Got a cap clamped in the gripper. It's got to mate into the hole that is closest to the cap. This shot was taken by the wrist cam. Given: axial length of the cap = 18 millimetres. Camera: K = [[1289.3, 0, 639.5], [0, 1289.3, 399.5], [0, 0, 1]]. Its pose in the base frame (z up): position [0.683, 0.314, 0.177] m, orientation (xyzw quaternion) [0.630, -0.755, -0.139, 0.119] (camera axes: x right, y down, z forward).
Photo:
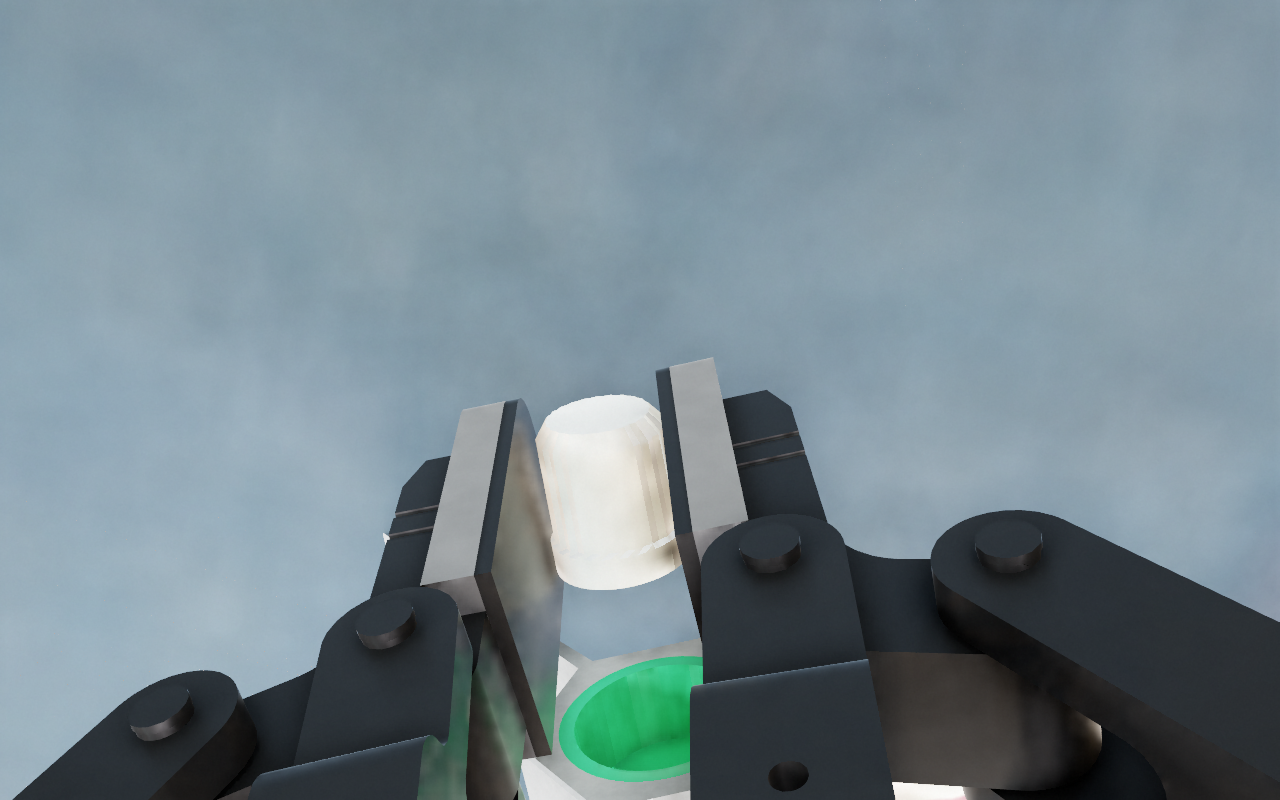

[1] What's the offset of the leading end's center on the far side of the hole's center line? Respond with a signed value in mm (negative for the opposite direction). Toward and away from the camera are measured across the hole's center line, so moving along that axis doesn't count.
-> 7
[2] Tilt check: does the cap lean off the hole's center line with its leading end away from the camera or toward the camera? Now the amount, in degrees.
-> 1 degree toward
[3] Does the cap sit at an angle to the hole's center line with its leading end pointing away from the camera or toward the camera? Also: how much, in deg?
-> 1 degree toward
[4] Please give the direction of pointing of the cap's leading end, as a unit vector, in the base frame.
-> [-1.00, 0.01, 0.02]
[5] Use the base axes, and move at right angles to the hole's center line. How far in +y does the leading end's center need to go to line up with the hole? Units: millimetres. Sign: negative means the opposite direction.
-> -1
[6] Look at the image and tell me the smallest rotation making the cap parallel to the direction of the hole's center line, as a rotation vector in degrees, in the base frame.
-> [0, -1, 1]
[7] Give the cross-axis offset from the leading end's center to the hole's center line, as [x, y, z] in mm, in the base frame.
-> [0.0, -1.0, 7.3]
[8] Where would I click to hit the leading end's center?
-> (625, 555)
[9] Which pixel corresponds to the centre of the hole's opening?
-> (660, 714)
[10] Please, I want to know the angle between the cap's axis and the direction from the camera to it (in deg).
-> 64
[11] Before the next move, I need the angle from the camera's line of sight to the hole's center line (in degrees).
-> 56
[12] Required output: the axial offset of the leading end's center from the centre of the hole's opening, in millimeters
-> 17
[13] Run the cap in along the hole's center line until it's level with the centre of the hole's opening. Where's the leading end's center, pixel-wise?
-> (651, 680)
